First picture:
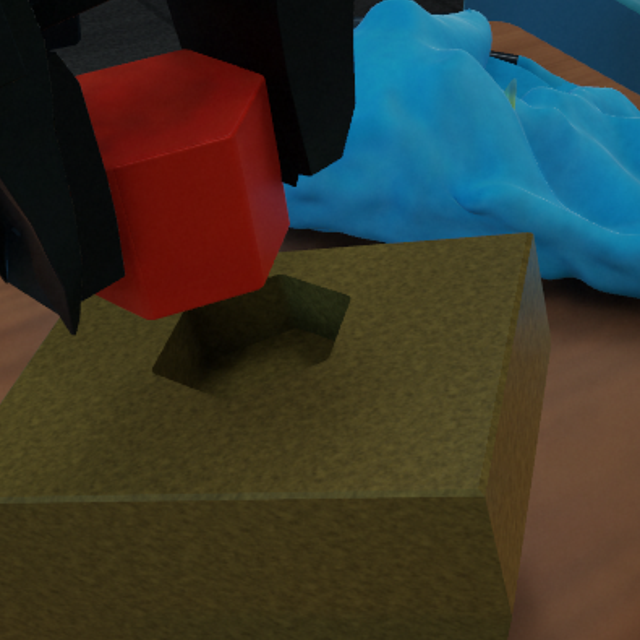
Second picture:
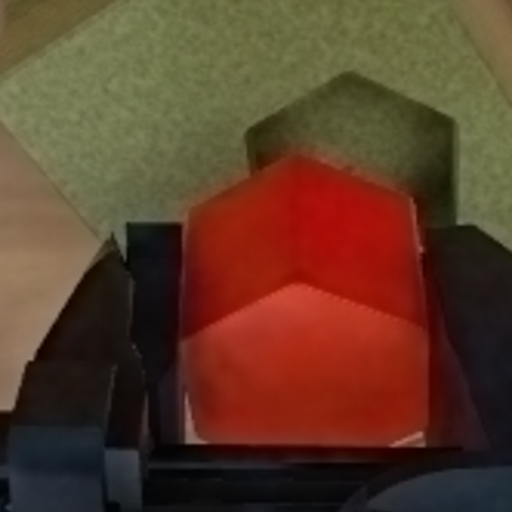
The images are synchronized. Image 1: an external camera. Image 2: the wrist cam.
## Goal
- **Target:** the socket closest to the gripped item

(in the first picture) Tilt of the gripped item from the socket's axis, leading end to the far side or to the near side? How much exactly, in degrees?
6° to the far side
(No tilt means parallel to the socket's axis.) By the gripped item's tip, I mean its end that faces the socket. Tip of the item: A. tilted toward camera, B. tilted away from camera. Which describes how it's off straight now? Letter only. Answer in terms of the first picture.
B
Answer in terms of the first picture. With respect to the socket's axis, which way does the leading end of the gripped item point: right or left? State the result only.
Left
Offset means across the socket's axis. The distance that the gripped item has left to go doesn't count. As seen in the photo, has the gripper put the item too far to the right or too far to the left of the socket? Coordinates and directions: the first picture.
It has put it too far to the left.
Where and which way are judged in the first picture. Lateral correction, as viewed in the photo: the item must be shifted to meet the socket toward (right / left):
Right
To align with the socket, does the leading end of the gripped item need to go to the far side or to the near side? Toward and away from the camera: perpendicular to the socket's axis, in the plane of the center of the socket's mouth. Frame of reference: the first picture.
Far side
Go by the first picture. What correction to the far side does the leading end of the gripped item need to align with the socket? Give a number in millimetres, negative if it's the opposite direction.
+4
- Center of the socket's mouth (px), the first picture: (252, 333)
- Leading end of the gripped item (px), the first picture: (183, 253)
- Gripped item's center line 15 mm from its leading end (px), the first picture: (164, 172)
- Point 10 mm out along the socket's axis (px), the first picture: (235, 284)
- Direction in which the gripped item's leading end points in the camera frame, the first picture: [0.10, 0.78, 0.62]
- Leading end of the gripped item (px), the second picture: (303, 252)
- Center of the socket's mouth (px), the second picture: (353, 179)
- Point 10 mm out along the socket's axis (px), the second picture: (354, 212)
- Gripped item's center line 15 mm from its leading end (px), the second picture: (304, 325)
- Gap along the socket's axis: 21 mm
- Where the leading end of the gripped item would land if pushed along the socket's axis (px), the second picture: (305, 180)
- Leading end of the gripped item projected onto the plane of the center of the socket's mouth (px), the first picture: (221, 357)
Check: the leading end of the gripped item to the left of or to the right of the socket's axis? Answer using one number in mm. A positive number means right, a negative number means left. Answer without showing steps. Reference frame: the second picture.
-7
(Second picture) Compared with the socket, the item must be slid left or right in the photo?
Right
